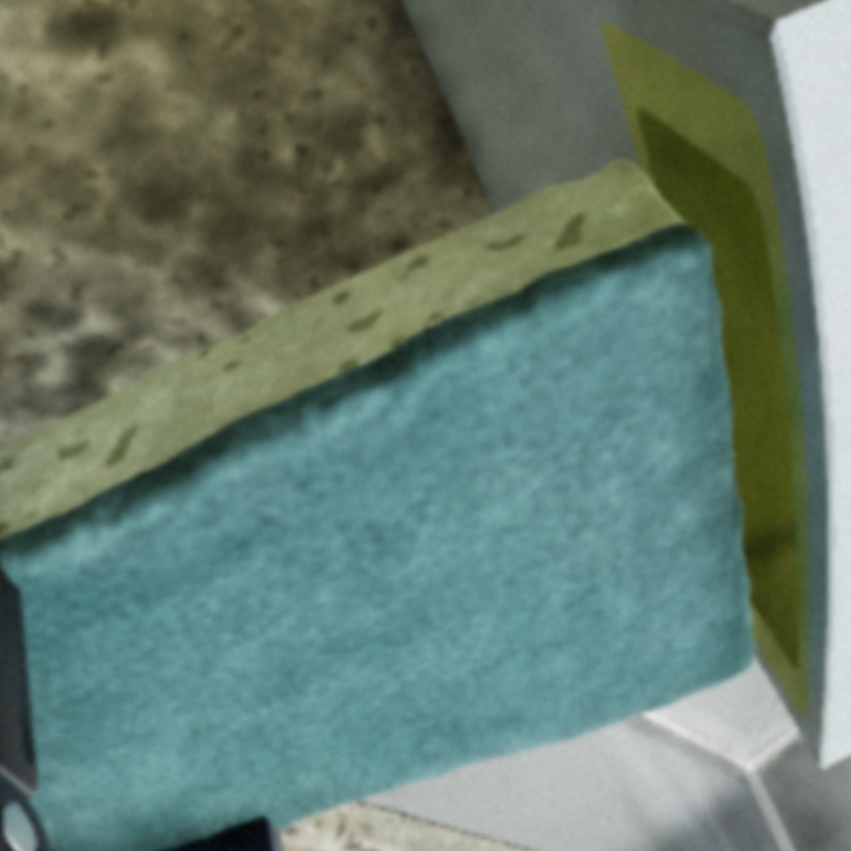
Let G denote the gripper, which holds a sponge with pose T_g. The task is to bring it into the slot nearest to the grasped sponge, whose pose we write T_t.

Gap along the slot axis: 0.2 cm
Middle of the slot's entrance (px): (740, 424)
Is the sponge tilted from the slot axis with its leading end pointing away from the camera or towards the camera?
Towards
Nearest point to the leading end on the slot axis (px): (725, 431)
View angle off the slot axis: 72°
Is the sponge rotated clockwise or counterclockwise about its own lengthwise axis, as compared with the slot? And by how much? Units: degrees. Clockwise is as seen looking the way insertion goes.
0°
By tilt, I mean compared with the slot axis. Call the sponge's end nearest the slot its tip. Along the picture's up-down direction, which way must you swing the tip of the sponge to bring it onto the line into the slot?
Upward
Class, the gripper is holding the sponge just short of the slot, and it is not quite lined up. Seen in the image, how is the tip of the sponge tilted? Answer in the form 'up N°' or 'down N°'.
down 4°
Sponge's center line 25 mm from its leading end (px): (531, 517)
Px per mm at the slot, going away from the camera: 2.6
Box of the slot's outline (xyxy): [637, 108, 799, 664]
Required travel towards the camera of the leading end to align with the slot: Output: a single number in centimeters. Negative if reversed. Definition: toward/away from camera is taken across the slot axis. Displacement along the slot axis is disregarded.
0.3
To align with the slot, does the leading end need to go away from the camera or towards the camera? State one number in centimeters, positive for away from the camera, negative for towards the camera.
-0.3
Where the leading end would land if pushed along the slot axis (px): (734, 431)
